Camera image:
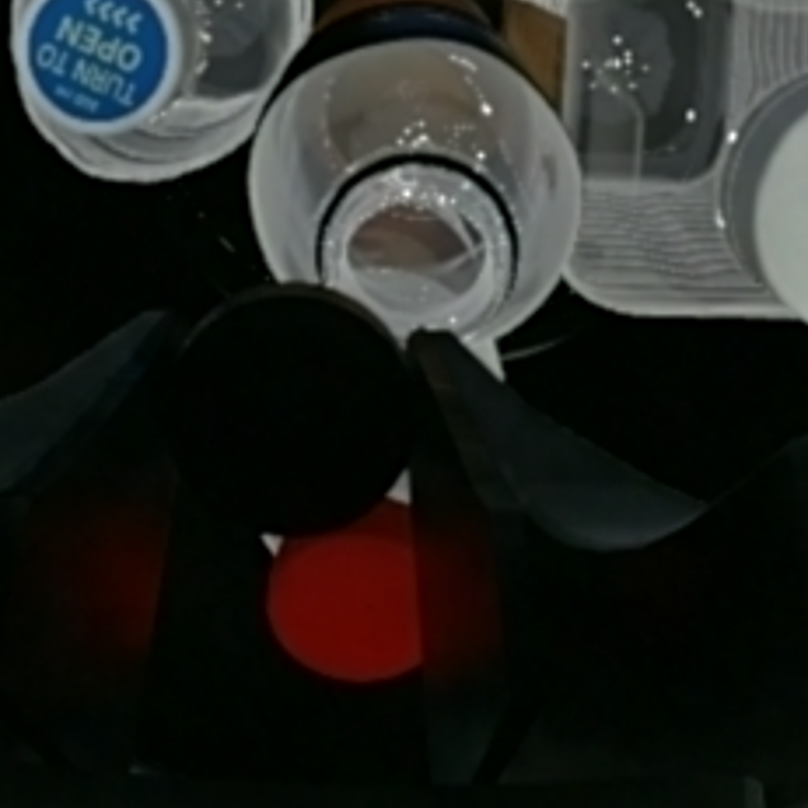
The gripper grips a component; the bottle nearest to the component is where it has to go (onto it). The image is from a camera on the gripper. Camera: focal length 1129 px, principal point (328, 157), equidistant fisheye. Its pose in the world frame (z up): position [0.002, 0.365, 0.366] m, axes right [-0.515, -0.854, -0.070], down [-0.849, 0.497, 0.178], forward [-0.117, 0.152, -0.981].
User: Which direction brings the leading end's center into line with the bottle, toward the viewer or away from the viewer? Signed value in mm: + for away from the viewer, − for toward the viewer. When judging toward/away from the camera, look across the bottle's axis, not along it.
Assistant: -12
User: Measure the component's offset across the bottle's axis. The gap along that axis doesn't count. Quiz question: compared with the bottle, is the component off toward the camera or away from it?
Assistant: Away from it
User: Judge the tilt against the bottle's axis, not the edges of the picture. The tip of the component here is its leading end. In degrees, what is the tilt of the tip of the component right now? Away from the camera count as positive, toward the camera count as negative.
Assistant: +9°
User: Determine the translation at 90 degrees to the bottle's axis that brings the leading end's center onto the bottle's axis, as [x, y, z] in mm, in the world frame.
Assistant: [0.7, -18.4, 0.0]
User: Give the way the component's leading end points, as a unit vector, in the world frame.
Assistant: [-0.09, 0.13, -0.99]
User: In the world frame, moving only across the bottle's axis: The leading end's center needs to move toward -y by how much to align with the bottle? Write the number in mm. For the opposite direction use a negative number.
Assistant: +18
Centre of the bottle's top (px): (416, 276)
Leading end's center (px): (293, 398)
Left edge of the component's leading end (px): (174, 382)
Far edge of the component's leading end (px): (279, 510)
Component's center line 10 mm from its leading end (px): (290, 419)
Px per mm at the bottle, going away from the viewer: 6.9
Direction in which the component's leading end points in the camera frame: [0.00, -0.04, 1.00]
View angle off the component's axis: 14 degrees
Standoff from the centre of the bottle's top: 21 mm
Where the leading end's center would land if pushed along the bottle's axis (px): (307, 342)
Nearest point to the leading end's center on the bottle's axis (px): (417, 325)
